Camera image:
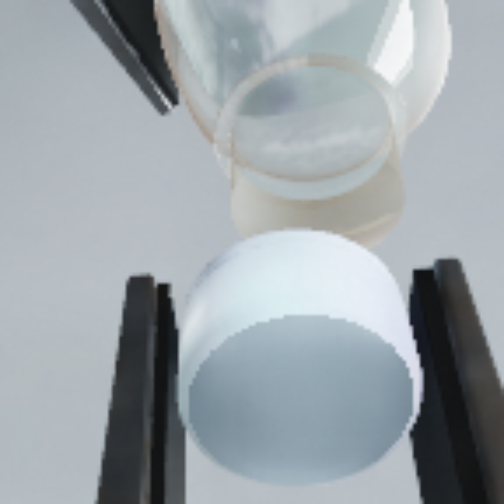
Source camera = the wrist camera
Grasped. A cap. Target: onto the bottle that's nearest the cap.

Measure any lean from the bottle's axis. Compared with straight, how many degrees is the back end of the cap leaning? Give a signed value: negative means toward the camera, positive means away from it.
-14°
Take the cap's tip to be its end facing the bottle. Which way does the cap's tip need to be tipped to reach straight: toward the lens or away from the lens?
Toward the lens, by 14°.
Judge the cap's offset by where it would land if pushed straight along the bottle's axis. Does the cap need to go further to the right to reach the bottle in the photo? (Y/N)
Y
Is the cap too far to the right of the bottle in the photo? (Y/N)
N
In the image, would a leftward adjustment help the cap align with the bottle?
No
